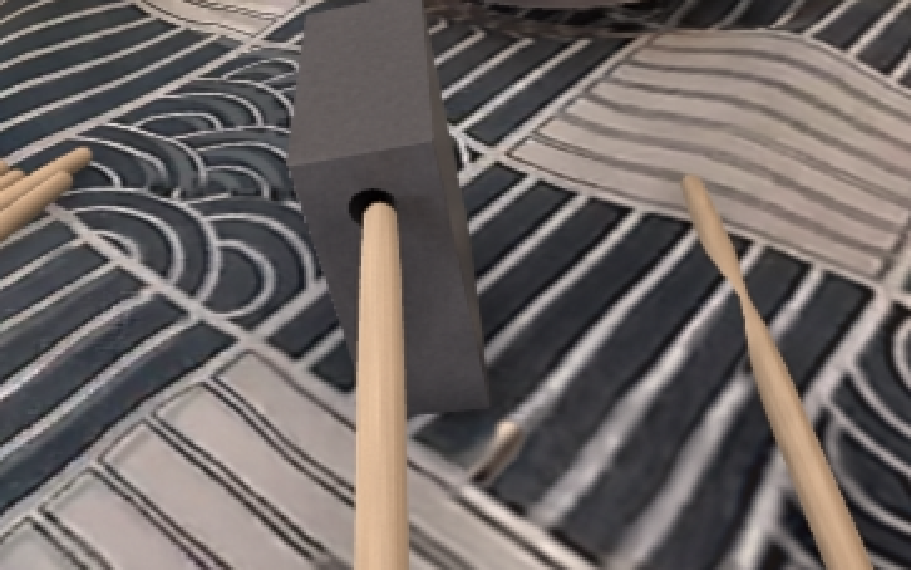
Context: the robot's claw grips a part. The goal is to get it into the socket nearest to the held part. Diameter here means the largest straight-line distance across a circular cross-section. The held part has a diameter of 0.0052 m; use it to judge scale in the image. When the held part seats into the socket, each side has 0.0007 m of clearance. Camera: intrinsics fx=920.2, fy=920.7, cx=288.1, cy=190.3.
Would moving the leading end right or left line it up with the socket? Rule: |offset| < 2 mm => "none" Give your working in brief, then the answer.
Leading end at (380, 210), socket at (373, 208)
Gap along the axis ≈ 2.9 mm
Pushed straight in, it lands at (380, 196)
Its miss has a component of 6.9 px right
Scale that way ≈ 7.82 px/mm
Offset = 6.9 / 7.82 = 0.9 mm
Answer: none
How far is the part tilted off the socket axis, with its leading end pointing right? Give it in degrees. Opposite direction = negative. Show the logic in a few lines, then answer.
Leading end at (380, 210)
30 mm back along its center line: (381, 431)
If it were straight, that would be at (381, 397)
The difference has a component of 0.1 px right
At about 9.88 px/mm, that's 0.1 / 9.88 = 0.0 mm
Its tail end leans asin(0.0 / 30) = 0° that way
Answer: 0
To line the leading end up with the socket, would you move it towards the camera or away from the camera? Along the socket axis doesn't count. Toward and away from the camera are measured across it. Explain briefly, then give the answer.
Leading end at (380, 210), socket at (373, 208)
Gap along the axis ≈ 2.9 mm
Pushed straight in, it lands at (380, 196)
Its miss has a component of 12.5 px towards the camera
Scale that way ≈ 6.14 px/mm
Offset = 12.5 / 6.14 = 2.0 mm
Answer: Away
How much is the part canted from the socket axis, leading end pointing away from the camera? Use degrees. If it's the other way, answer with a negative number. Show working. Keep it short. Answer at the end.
Leading end at (380, 210)
30 mm back along its center line: (381, 431)
If it were straight, that would be at (381, 397)
The difference has a component of 38.9 px away from the camera
At about 6.38 px/mm, that's 38.9 / 6.38 = 6.1 mm
Its tail end leans asin(6.1 / 30) = 12° that way, so its leading end points towards the camera
Answer: -12
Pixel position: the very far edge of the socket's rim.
(373, 228)
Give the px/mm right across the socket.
7.8
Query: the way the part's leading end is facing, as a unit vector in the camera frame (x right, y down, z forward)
[0.06, -0.75, 0.65]
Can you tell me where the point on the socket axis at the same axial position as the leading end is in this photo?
(373, 222)
